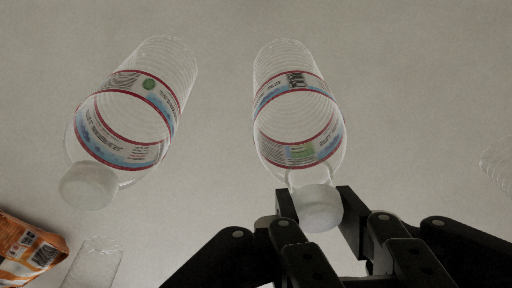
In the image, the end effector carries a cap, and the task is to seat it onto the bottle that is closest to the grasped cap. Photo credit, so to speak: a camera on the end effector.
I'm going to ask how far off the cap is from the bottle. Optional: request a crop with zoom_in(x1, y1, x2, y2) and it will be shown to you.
zoom_in(260, 150, 360, 250)
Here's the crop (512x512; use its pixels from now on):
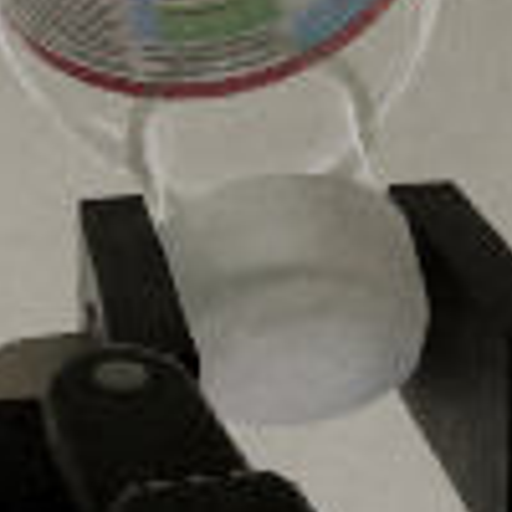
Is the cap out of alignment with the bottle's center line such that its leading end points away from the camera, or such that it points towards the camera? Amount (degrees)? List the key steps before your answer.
Leading end at [272, 262]
10 mm back along its center line: [290, 342]
If it were straight, that would be at [289, 335]
The difference has a component of 8.2 px away from the camera
At about 6.98 px/mm, that's 8.2 / 6.98 = 1.2 mm
Its back end leans asin(1.2 / 10) = 7° that way, so its leading end points towards the camera
Answer: 7 degrees towards
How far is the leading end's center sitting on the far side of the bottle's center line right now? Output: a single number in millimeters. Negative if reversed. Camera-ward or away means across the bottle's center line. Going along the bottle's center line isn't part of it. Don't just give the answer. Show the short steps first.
Leading end at [272, 262], bottle at [265, 199]
Gap along the axis ≈ 7.1 mm
Pushed straight on, it lands at [260, 214]
Its miss has a component of 14.0 px away from the camera
Scale that way ≈ 6.88 px/mm
Offset = 14.0 / 6.88 = 2.0 mm
Answer: 2.0
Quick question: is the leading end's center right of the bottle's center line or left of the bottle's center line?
left
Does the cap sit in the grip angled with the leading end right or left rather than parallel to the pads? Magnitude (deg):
0 degrees
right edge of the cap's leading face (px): [410, 233]
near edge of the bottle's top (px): [246, 119]
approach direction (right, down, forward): [-0.02, -0.56, 0.83]
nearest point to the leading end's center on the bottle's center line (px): [277, 246]
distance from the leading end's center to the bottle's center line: 2.2 mm
